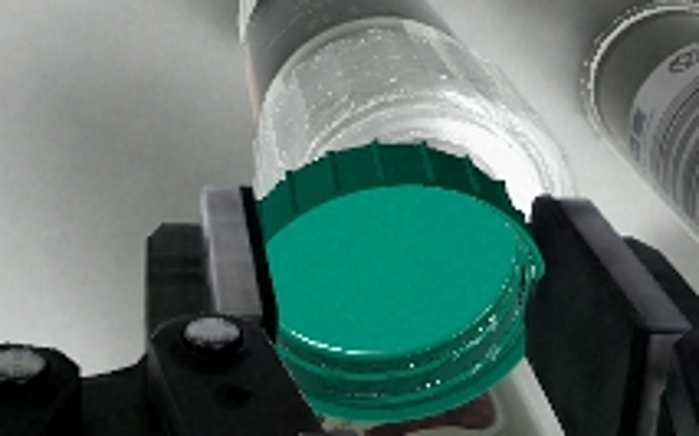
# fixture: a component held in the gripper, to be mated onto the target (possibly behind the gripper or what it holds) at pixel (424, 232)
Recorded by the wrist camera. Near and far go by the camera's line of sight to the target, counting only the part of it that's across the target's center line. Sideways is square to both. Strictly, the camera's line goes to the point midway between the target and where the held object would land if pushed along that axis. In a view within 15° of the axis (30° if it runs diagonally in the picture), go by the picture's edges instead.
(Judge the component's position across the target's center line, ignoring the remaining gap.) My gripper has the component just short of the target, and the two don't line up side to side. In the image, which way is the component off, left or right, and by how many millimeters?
Left, 6.9 mm
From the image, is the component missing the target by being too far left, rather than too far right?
Yes
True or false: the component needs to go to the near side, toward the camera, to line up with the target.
False
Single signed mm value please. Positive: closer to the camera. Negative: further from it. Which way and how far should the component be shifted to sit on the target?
-6.3
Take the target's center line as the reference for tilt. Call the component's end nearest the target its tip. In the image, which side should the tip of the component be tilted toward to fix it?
Left
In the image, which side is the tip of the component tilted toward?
Right
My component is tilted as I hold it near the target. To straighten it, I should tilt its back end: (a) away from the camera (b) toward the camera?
b
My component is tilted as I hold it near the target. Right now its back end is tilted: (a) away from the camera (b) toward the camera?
a
